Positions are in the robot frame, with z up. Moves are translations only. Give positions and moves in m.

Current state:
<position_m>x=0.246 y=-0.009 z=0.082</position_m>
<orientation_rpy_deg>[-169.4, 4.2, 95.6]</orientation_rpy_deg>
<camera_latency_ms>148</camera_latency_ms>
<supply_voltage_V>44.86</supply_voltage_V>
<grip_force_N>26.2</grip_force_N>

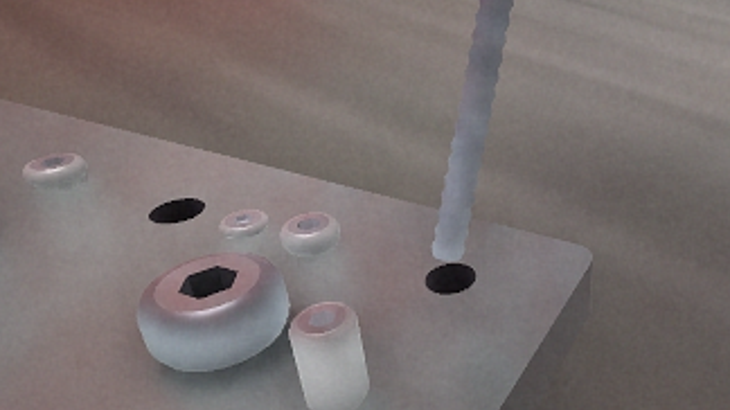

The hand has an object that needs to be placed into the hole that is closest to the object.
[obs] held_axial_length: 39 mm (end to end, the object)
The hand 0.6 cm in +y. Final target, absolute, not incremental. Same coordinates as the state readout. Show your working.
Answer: Now at x=0.246 y=-0.009 z=0.082
Move by x=0.000 y=0.006 z=0.000
x: 0.246 + 0.000 = 0.246
y: -0.009 + 0.006 = -0.003
z: 0.082 + 0.000 = 0.082
Answer: x=0.246 y=-0.003 z=0.082
